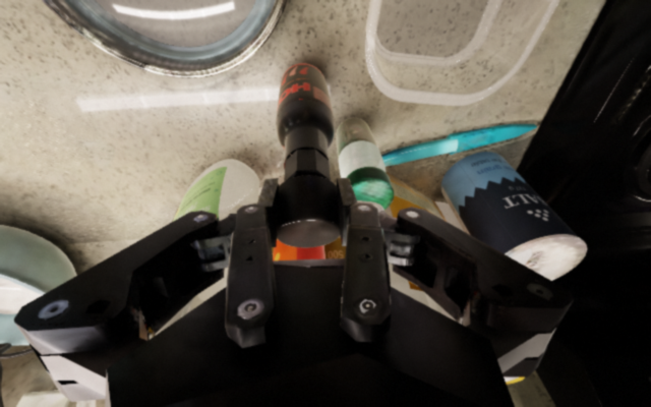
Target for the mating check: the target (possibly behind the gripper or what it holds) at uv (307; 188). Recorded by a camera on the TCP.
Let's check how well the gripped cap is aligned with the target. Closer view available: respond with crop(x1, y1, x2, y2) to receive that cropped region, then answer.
crop(260, 130, 380, 250)
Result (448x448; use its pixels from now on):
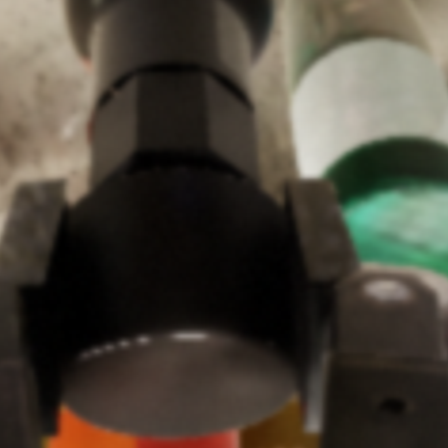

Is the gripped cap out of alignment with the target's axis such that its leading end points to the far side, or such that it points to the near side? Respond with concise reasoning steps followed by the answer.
If it were straight, the gripped cap would be seen about 41° from end-on
It's seen about 56° from end-on
Its back end leans 56 - 41 = 15° to the far side, so its leading end points to the near side
Final answer: Near side

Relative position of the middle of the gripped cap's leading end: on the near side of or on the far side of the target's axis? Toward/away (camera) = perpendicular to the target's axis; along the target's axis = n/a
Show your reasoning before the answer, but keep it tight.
Leading end at [174, 237], target at [176, 218]
Gap along the axis ≈ 11.1 mm
Pushed straight on, it lands at [173, 191]
Its miss has a component of 26.9 px to the near side
Scale that way ≈ 4.95 px/mm
Offset = 26.9 / 4.95 = 5.4 mm
Final answer: Near side
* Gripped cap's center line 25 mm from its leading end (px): [177, 390]
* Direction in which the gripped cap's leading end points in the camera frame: [-0.05, -0.84, 0.53]
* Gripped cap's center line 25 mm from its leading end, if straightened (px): [177, 362]
